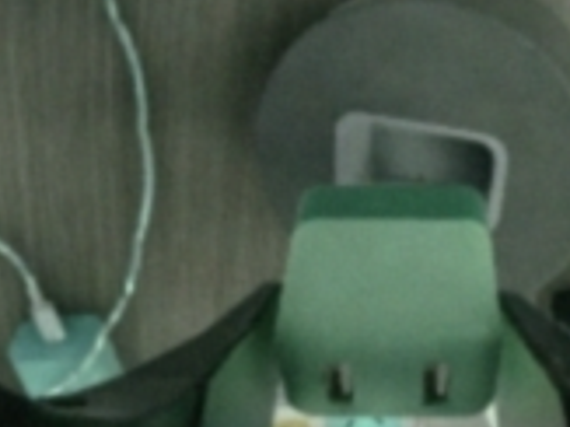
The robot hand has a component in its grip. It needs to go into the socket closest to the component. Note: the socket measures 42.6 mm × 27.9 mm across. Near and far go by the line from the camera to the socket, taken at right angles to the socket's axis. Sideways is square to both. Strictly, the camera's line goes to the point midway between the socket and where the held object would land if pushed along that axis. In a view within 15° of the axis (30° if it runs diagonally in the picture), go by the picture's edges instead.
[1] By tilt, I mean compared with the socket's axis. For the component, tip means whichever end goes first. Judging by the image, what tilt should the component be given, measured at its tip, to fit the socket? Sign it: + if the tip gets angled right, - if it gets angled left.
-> 16.8°
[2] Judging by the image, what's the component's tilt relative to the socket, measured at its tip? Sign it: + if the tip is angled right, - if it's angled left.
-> -16.8°
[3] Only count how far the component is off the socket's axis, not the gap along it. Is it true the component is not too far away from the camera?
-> Yes
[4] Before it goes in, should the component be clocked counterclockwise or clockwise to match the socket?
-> clockwise
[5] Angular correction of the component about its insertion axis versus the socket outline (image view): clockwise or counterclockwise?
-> clockwise
